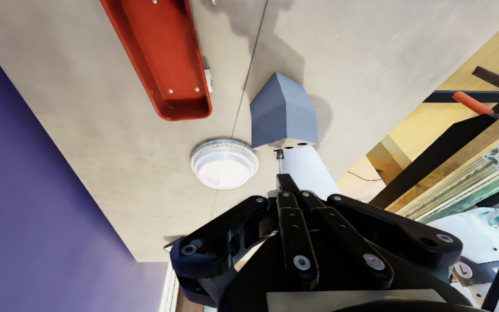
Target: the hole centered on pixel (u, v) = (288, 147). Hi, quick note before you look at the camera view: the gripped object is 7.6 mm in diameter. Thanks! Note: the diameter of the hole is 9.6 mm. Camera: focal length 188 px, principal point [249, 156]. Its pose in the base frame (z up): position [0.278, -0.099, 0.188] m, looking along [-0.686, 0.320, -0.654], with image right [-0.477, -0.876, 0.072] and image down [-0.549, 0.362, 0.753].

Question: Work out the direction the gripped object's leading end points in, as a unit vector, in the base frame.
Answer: [0.28, -0.23, -0.93]

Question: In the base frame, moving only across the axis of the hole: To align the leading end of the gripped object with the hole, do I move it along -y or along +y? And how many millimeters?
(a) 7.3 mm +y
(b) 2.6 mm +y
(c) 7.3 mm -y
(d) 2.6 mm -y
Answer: c

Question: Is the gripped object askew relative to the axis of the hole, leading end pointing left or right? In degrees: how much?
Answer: Left, 2 degrees

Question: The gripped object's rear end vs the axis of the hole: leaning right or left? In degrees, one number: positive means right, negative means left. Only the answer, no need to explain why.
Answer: 2

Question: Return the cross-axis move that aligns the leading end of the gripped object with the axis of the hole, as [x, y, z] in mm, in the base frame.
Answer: [-5.9, -7.3, -0.3]

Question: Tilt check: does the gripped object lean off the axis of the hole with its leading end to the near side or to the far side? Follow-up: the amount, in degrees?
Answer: Unclear from this view: somewhere between 4 degrees to the far side and 36 degrees to the far side. I'd look again from closer, or from another side.

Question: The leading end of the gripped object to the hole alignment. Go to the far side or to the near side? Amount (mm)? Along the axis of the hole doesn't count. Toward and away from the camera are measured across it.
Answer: Hard to tell from this view: somewhere between 1.0 mm to the far side and 19.0 mm to the far side. A closer look or another angle would help.
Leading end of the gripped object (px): [279, 150]
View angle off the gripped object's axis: 68 degrees
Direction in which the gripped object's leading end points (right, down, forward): [0.00, -0.94, 0.34]
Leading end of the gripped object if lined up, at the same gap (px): [288, 150]
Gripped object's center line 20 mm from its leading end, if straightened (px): [280, 170]
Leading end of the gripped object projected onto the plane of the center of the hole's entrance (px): [279, 147]
